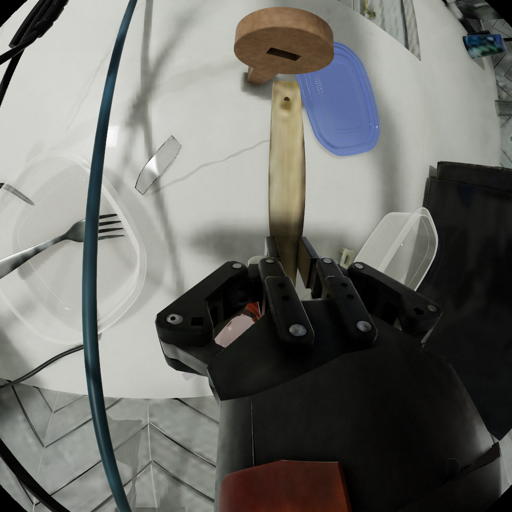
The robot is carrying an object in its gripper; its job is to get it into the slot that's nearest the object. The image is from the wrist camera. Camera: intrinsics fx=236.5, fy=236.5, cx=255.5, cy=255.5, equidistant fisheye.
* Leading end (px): [286, 82]
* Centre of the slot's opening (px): [283, 54]
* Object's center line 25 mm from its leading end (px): [285, 106]
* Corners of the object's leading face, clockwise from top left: [274, 79], [298, 82], [297, 86], [273, 83]
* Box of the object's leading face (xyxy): [273, 79, 298, 86]
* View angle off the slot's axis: 58°
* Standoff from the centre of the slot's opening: 24 mm
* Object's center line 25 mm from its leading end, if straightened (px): [284, 109]
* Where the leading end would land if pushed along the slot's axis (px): [287, 59]

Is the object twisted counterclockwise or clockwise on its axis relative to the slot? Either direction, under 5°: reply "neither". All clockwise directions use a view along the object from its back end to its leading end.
Counterclockwise

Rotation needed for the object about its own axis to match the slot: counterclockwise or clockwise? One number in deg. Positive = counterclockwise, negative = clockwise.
-17

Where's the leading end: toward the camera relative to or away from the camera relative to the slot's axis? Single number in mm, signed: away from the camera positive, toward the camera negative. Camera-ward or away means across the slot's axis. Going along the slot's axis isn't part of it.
8

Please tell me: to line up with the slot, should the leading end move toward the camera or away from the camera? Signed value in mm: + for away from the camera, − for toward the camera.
-8

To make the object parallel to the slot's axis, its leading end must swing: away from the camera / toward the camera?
Toward

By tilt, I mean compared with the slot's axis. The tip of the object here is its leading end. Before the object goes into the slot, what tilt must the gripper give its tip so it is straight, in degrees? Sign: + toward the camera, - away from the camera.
+11°
